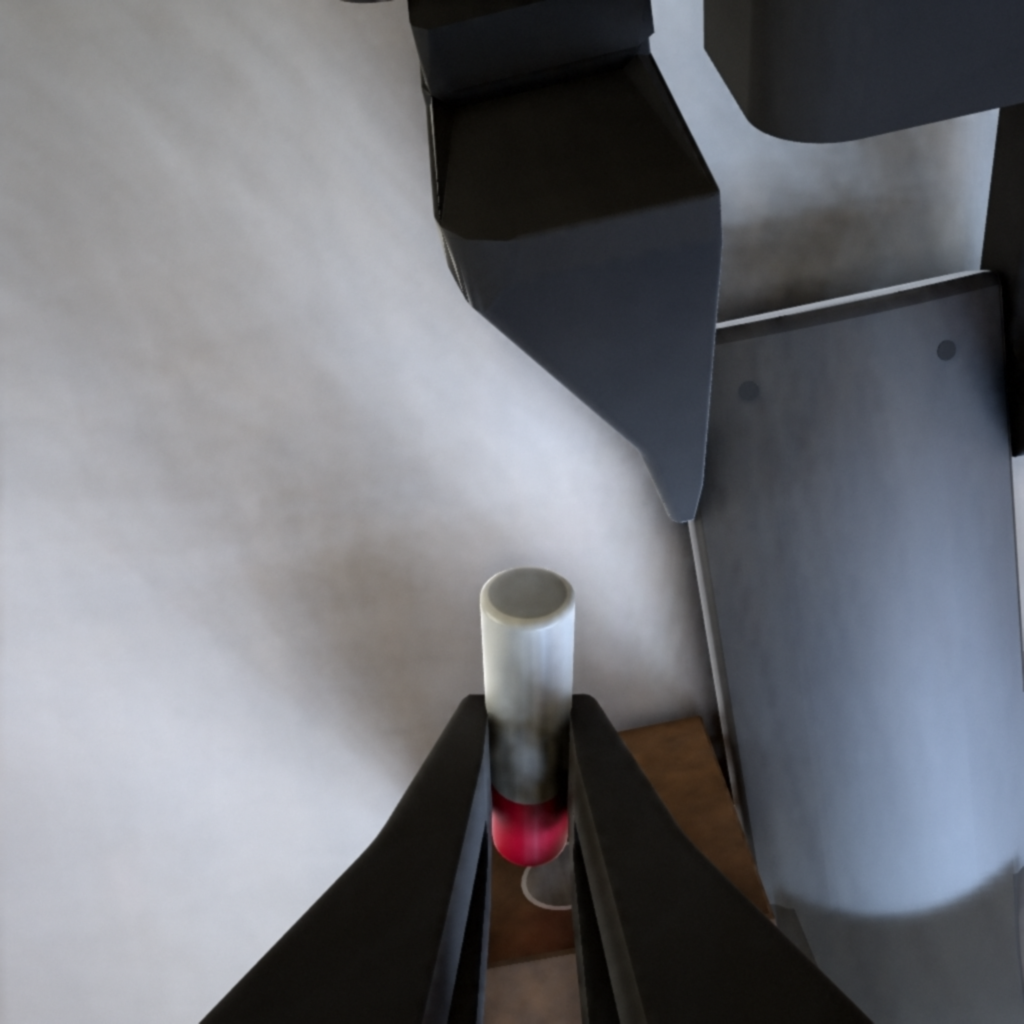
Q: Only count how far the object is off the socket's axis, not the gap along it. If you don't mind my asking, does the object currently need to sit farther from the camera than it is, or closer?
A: closer
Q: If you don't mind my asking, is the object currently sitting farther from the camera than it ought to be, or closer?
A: farther
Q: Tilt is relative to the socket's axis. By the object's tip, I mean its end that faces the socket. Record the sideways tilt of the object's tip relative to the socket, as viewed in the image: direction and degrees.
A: Left, 9°
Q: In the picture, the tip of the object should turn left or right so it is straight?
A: right
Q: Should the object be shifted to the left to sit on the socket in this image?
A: No
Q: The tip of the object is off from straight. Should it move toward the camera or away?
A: toward
